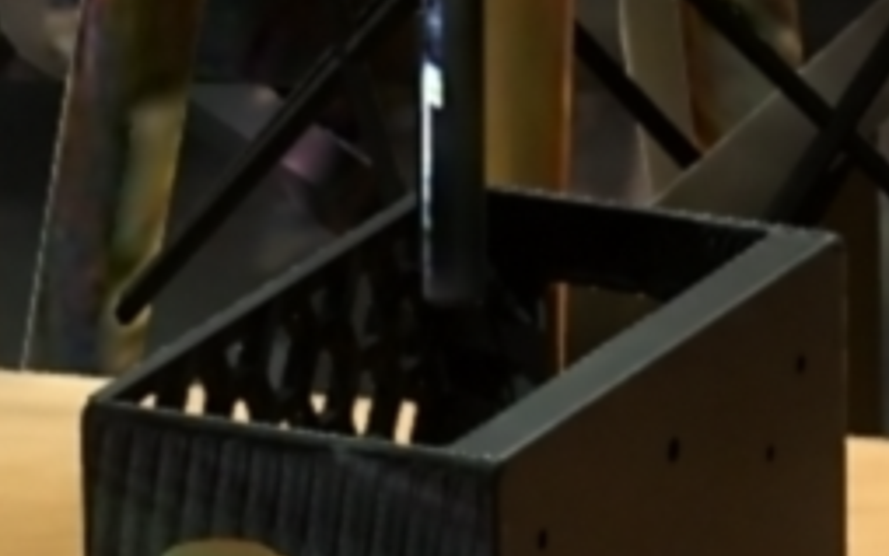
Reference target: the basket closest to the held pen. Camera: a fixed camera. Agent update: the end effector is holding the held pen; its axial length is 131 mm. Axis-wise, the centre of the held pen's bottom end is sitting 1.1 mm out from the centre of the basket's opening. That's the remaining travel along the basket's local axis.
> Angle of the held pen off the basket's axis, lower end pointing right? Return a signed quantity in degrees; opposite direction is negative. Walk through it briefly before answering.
Lower end at [454, 303]
30 mm back along its center line: [454, 129]
If it were straight, that would be at [451, 136]
The difference has a component of 3.1 px right
At about 5.88 px/mm, that's 3.1 / 5.88 = 0.5 mm
Its back end leans asin(0.5 / 30) = 1° that way, so its lower end points left
So: -1

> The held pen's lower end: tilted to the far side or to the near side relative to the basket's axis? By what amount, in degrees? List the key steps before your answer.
If it were straight, the held pen would be seen about 71° from end-on
It's seen about 80° from end-on
Its back end leans 80 - 71 = 9° to the far side, so its lower end points to the near side
So: 9 degrees to the near side
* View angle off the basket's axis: 71 degrees
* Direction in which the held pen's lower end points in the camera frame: [0.00, 0.98, 0.20]
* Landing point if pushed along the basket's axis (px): [455, 309]
